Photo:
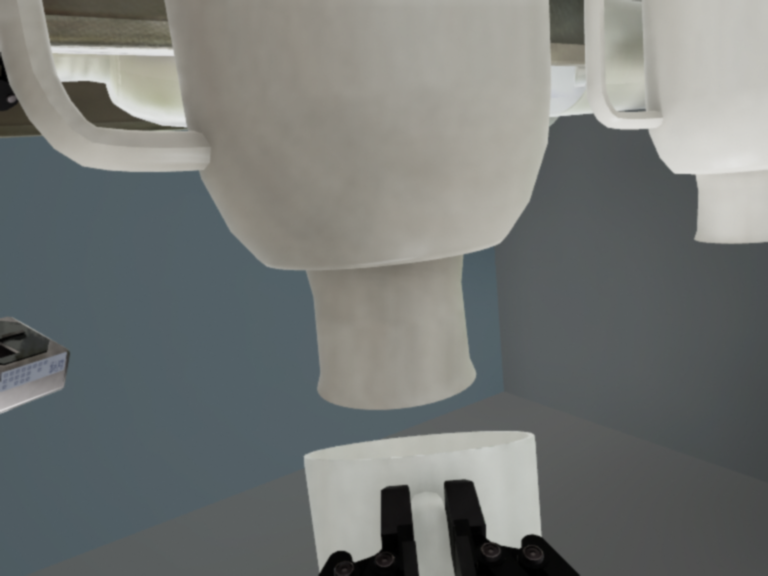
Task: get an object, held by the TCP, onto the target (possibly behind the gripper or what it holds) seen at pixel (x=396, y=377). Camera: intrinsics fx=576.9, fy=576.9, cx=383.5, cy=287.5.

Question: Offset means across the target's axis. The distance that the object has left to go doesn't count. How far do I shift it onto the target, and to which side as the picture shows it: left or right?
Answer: 6 mm to the left
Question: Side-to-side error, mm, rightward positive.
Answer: 6 mm
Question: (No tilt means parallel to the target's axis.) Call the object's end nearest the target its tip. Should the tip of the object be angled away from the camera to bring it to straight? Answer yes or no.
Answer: no
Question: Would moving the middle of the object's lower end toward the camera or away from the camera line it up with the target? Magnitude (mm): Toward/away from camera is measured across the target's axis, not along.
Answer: 0 mm
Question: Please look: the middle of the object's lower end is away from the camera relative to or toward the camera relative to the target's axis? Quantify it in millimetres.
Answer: 0 mm
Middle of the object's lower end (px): [418, 443]
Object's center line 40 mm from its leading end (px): [429, 549]
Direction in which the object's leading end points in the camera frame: [-0.09, -0.98, 0.18]
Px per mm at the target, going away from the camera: 0.9
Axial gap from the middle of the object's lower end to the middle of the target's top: 29 mm
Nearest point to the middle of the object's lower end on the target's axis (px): [403, 445]
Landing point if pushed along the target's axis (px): [411, 376]
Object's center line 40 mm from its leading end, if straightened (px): [426, 533]
